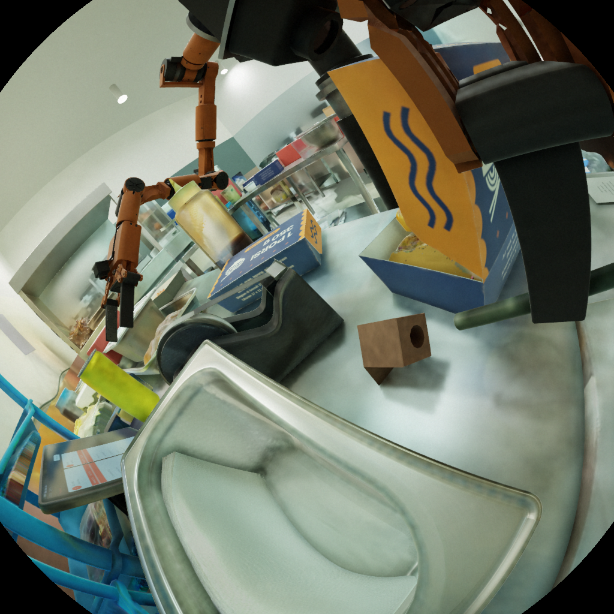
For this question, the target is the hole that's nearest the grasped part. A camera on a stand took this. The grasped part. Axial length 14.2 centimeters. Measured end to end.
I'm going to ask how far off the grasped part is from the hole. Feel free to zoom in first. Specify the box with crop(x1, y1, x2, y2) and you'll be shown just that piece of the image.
crop(340, 250, 520, 430)
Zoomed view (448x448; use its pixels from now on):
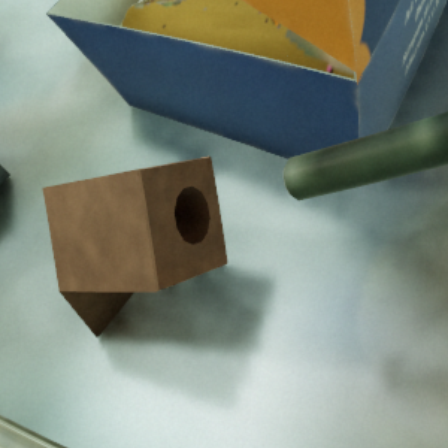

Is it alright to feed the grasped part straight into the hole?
Not yet. Tilt the grasped part's tail end 3° down in the image and 2° farther from the camera, pivoting on its leading end. Shift the grasped part 4.2 mm down in the image and 5.7 mm farther from the camera. Then slide it straight in.
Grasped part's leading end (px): x=292, y=179
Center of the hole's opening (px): x=192, y=215
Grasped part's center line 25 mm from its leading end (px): x=409, y=148
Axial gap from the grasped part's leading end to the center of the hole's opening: 29.6 mm
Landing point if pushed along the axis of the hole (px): x=174, y=198
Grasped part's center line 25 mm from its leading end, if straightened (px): x=413, y=157
